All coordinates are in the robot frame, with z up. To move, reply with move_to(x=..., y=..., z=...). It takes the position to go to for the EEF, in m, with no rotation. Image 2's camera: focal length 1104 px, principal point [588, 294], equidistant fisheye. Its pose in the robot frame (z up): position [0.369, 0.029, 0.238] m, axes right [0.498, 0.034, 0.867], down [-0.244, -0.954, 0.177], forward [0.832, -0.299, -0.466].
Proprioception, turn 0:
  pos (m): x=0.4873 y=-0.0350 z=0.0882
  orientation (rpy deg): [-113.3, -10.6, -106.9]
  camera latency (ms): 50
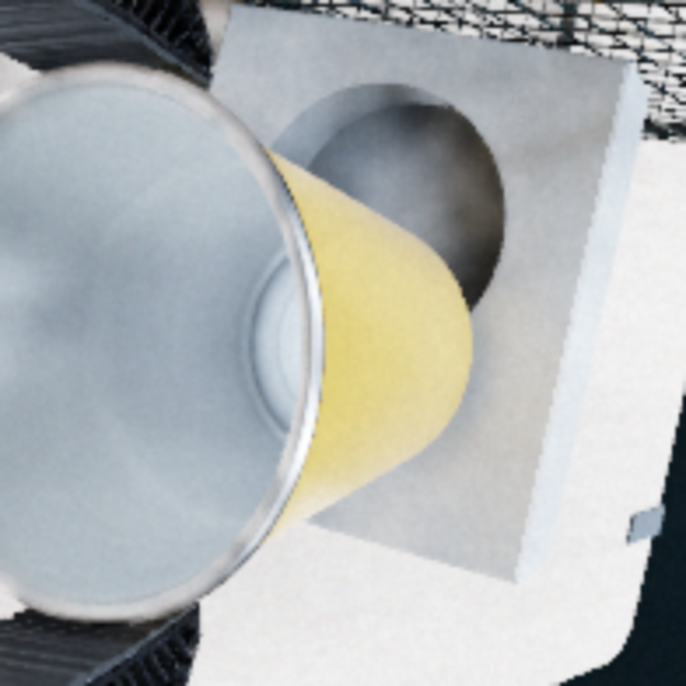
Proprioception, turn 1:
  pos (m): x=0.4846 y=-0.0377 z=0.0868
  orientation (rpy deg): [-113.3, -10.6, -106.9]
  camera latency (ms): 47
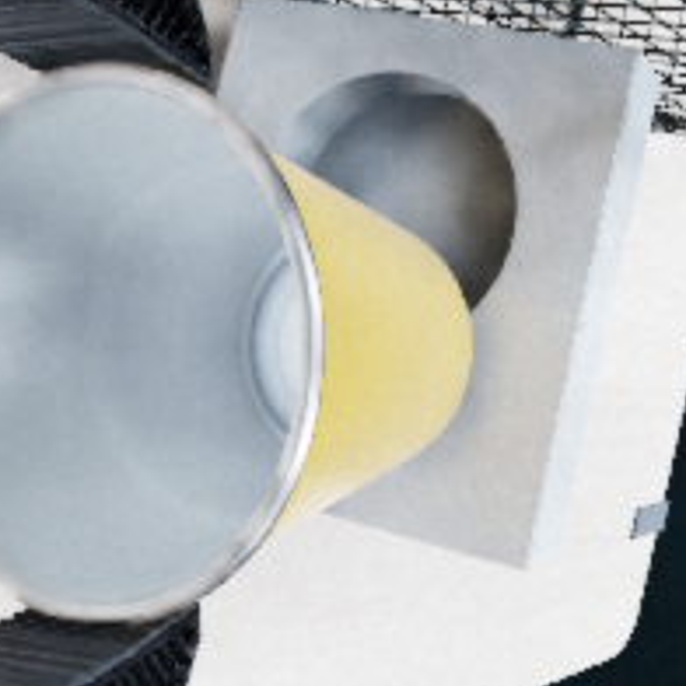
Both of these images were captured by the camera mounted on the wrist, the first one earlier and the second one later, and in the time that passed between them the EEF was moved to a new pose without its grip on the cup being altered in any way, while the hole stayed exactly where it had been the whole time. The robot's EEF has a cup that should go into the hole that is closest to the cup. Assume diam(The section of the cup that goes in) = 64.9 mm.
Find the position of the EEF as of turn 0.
x=0.4873 y=-0.0350 z=0.0882
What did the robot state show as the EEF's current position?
x=0.4846 y=-0.0377 z=0.0868
